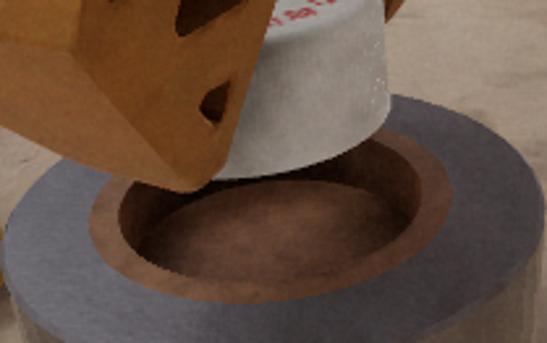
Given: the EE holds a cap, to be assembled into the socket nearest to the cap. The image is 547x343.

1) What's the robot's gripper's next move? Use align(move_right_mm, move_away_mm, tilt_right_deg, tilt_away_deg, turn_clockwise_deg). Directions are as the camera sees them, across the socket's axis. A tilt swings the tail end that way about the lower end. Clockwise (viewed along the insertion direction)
align(1.1, -1.1, 1, -1, 0)
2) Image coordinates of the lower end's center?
(249, 113)
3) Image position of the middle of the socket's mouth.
(269, 194)
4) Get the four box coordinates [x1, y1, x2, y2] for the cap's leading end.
[109, 60, 390, 179]
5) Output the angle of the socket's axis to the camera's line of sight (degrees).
60.3
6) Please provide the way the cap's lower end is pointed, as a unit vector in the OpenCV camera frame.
[0.11, 0.85, 0.51]
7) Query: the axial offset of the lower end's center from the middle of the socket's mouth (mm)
9.7
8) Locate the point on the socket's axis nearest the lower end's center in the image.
(260, 116)
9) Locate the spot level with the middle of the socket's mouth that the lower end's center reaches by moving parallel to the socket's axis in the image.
(258, 190)
